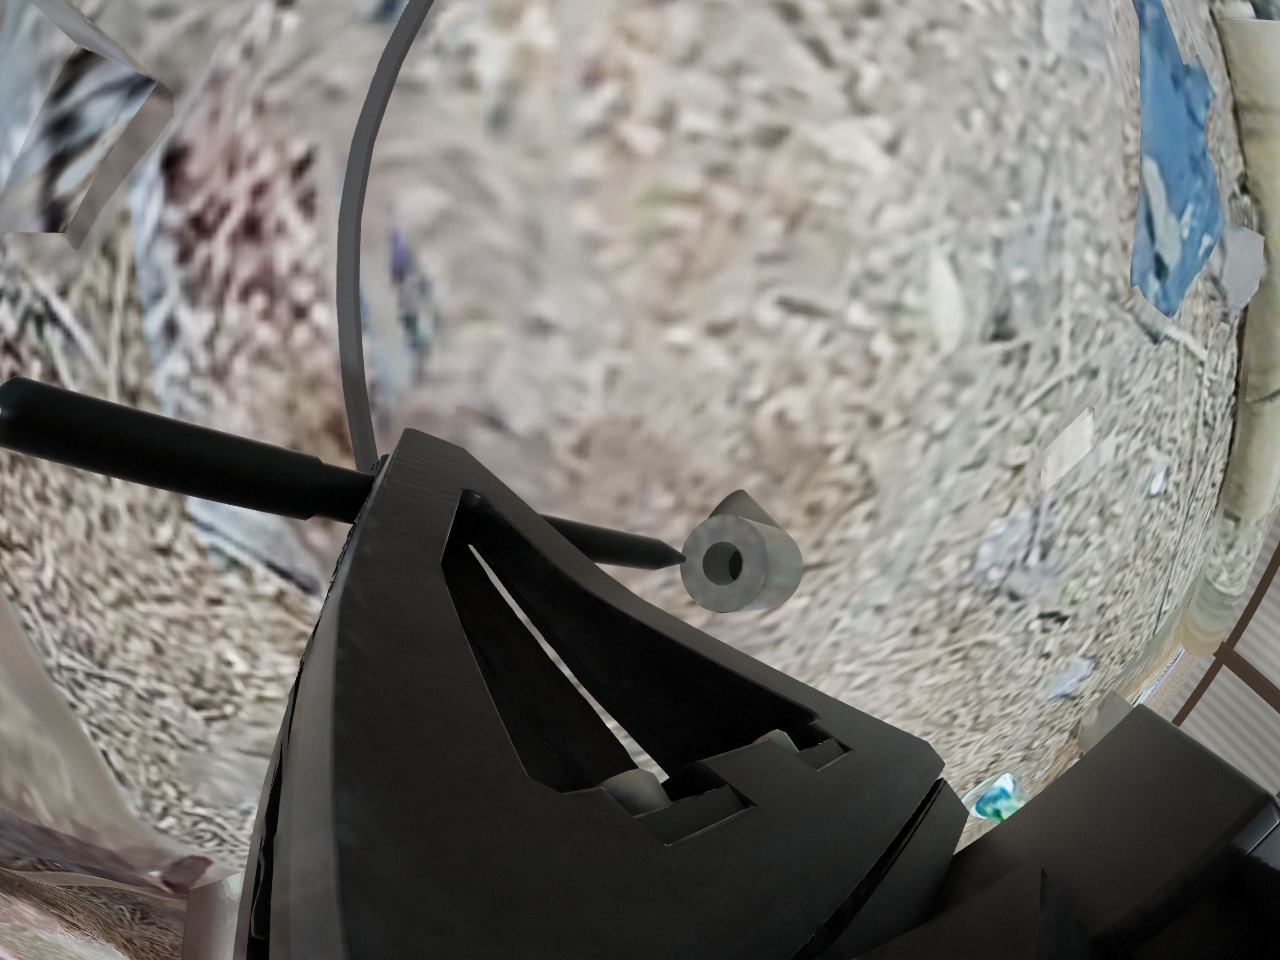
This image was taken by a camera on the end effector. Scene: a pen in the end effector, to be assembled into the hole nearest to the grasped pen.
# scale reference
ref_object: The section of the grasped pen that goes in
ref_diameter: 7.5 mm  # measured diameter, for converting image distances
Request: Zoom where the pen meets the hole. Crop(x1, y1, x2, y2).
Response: crop(580, 460, 780, 660)
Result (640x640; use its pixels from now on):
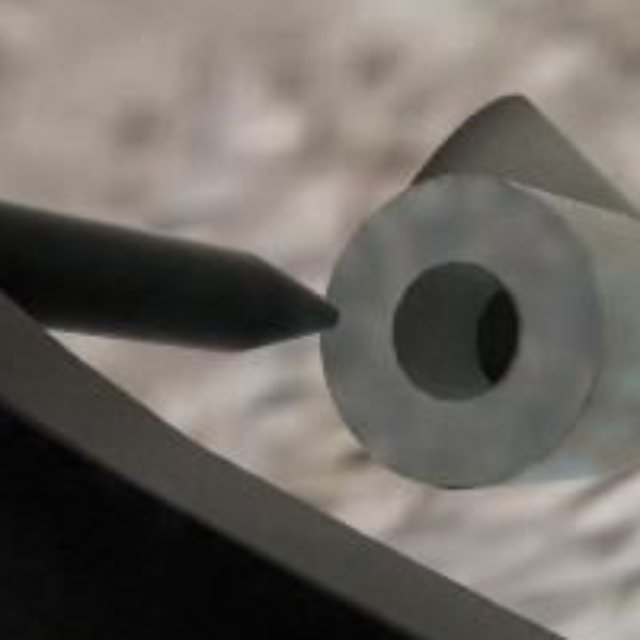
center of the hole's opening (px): (454, 331)
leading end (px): (340, 318)
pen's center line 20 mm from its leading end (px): (179, 292)
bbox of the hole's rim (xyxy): [392, 261, 519, 401]
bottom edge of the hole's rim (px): (446, 402)
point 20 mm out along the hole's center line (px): (344, 319)
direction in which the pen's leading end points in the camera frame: [0.61, 0.20, 0.76]
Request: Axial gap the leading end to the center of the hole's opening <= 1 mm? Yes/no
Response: no
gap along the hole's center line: 20.6 mm
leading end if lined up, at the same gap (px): (341, 319)
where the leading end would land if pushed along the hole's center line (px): (454, 330)
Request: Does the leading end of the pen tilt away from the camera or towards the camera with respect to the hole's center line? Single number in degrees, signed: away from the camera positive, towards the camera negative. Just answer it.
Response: -5
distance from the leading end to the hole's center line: 0.1 mm
